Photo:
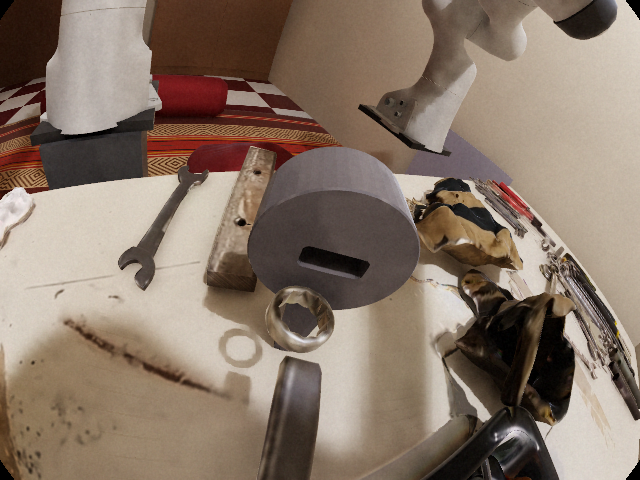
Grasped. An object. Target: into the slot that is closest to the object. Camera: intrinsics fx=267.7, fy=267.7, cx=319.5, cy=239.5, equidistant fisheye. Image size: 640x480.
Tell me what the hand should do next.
Swing the object's rear end 5° to the right, pivoting on its leading end. Roll it 5° anticlockwise, as seen from its rear end. Shift the object 9.4 mm to the right and 9.4 mm nearer to the camera. Then slide it straight in.
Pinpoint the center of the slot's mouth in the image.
(333, 264)
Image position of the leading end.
(305, 292)
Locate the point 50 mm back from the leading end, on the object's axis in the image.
(277, 439)
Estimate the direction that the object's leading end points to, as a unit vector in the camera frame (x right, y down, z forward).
[0.12, -0.67, 0.73]
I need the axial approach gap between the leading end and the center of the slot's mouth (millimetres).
5.3 mm
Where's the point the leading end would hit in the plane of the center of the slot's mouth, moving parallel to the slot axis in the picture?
(306, 280)
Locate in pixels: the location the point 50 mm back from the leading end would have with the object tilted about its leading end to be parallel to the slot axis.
(293, 441)
